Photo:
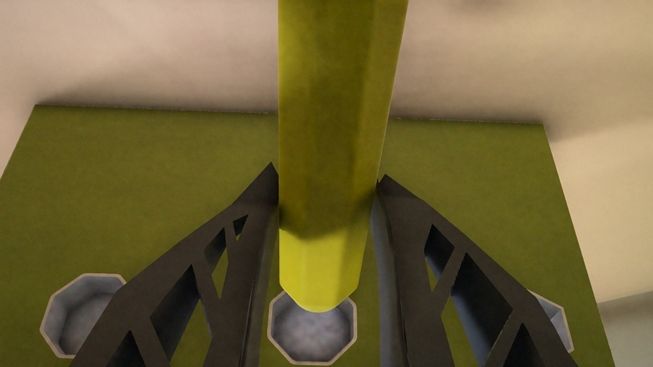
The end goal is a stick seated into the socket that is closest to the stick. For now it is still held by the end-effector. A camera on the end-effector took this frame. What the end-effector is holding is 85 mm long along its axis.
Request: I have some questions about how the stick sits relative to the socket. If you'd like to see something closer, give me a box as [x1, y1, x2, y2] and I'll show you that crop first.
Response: [140, 7, 500, 367]
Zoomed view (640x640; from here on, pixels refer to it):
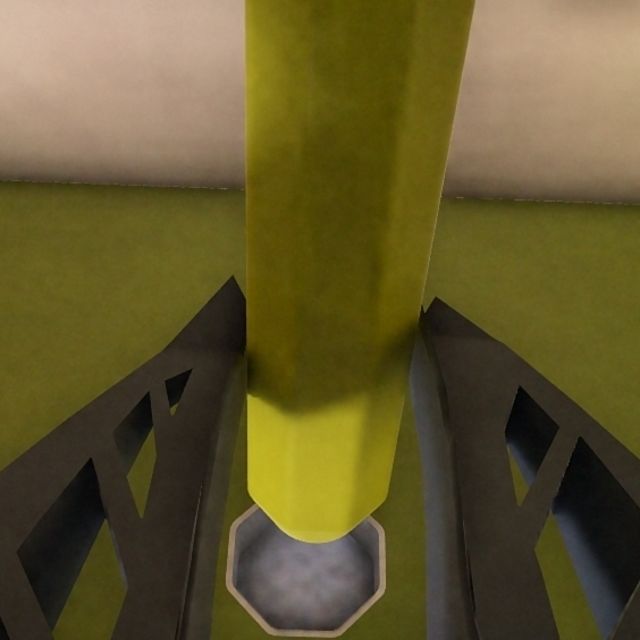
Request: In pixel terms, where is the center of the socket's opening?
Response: (306, 557)
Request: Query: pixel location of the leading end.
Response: (315, 502)
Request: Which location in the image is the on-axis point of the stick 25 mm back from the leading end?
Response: (326, 379)
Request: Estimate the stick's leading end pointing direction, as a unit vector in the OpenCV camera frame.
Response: [-0.06, 0.69, 0.72]
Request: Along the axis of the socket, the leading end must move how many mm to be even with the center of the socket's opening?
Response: 19.5 mm
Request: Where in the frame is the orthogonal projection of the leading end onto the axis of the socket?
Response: (309, 500)
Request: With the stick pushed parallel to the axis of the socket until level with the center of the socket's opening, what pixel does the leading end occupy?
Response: (312, 559)
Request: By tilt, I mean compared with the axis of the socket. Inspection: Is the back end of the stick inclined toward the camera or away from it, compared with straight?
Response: The back end is inclined 7.9° away from the camera.
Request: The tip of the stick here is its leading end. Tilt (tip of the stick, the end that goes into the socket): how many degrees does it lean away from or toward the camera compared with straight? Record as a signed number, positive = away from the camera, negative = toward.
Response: -7.9°
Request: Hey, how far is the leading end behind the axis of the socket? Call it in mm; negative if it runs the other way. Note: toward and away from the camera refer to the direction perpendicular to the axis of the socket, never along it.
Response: -0.2
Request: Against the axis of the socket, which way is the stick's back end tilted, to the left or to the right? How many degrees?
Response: 0.9° right
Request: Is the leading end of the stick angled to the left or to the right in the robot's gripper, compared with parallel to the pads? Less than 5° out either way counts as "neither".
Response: neither
